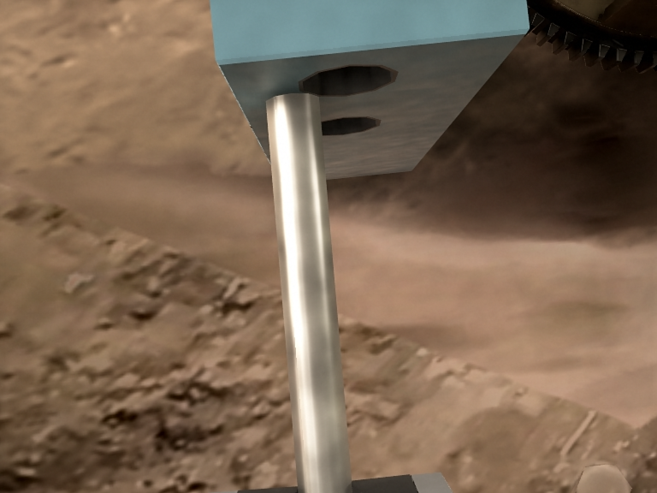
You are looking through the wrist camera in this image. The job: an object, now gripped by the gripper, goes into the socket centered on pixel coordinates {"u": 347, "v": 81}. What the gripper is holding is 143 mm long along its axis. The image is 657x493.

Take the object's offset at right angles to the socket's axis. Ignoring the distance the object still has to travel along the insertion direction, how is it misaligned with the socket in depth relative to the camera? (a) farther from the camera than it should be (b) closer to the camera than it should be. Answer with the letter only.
a

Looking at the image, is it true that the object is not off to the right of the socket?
Yes

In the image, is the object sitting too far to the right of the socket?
No

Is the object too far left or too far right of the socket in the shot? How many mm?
Left, 9.0 mm
